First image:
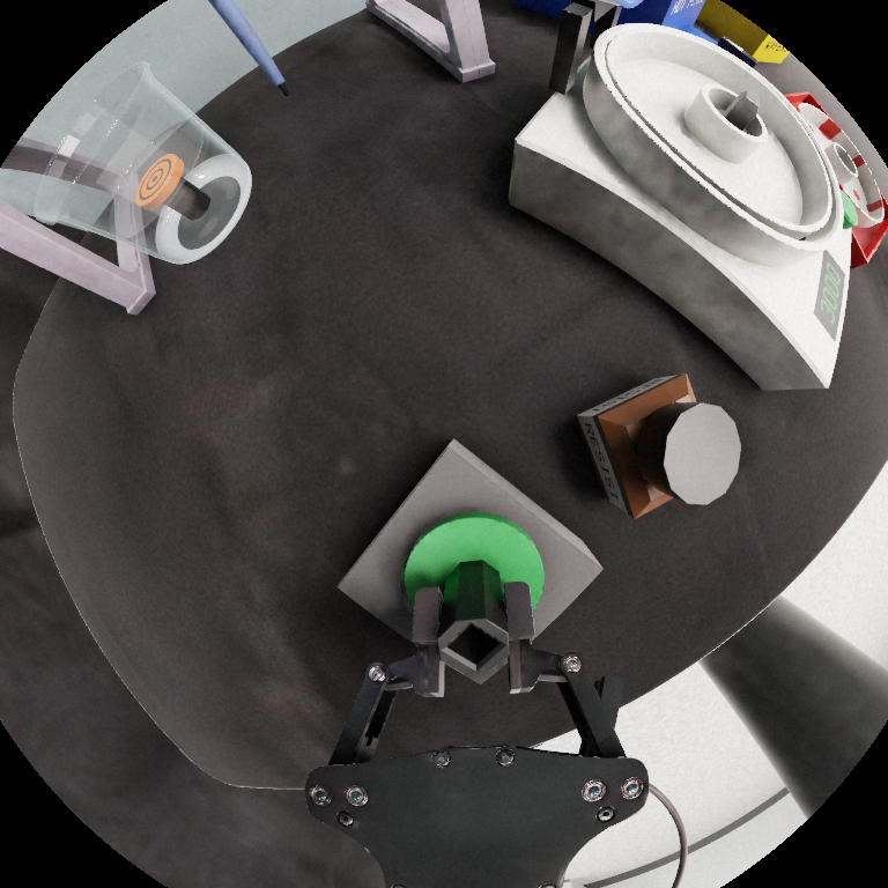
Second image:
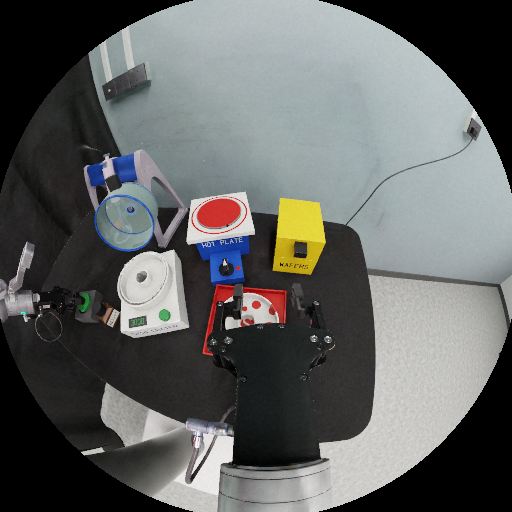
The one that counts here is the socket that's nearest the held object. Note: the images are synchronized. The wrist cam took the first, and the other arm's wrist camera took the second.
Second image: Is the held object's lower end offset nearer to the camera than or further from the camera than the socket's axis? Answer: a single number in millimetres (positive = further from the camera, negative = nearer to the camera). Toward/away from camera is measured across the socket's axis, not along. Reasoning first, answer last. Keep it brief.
The second image: leading end at [85, 302], socket at [84, 304]
The first image: leading end at [474, 574], socket at [466, 589]
Let g be the gap along the axis, d the offset away from the second image's camera, and s the offset downward in the second image
s ≈ -6.2 mm
In the second image it looks -0.8 mm out along the axis: 0.82 g + 0.57 d = -0.8
In the first image it looks 2.7 mm across the axis (right is positive): -0.83 d + 0.56 s = 2.7
Solving: g = 4.2 mm, d = -7.4 mm
=> -7.4

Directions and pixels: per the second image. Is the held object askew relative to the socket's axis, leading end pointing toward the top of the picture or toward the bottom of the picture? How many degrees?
Up, 1 deg
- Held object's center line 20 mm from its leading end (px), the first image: [474, 599]
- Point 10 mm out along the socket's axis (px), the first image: [465, 601]
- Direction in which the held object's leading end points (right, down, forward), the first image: [0.08, -0.10, 0.99]
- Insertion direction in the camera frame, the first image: [0.10, -0.09, 0.99]
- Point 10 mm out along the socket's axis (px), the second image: [81, 303]
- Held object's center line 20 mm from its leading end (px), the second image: [80, 299]
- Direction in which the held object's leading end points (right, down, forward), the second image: [0.01, 0.56, 0.83]
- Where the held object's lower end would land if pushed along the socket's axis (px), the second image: [86, 303]
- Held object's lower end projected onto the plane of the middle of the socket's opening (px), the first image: [474, 570]

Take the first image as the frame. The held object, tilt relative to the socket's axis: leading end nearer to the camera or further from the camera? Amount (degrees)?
Nearer, 1 deg
